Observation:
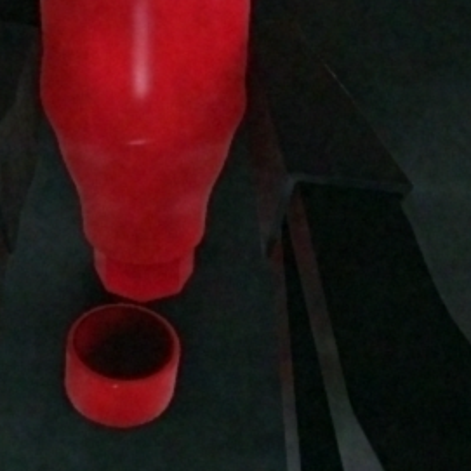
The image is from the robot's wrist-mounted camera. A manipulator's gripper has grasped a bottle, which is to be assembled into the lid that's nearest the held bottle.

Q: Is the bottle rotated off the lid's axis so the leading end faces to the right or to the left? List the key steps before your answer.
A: Leading end at [143, 269]
30 mm back along its center line: [144, 110]
If it were straight, that would be at [162, 112]
The difference has a component of 18.1 px to the left
At about 6.99 px/mm, that's 18.1 / 6.99 = 2.6 mm
Its rear end leans asin(2.6 / 30) = 5° that way, so its leading end points to the right
=> Right
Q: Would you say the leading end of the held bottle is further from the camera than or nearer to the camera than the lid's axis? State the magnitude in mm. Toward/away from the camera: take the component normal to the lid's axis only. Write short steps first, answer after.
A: Leading end at [143, 269], lid at [124, 341]
Gap along the axis ≈ 21.4 mm
Pushed straight in, it lands at [133, 359]
Its miss has a component of 16.9 px nearer to the camera
Scale that way ≈ 4.14 px/mm
Offset = 16.9 / 4.14 = 4.1 mm
=> 4.1 mm nearer
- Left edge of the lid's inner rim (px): [75, 336]
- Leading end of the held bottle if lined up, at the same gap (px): [133, 251]
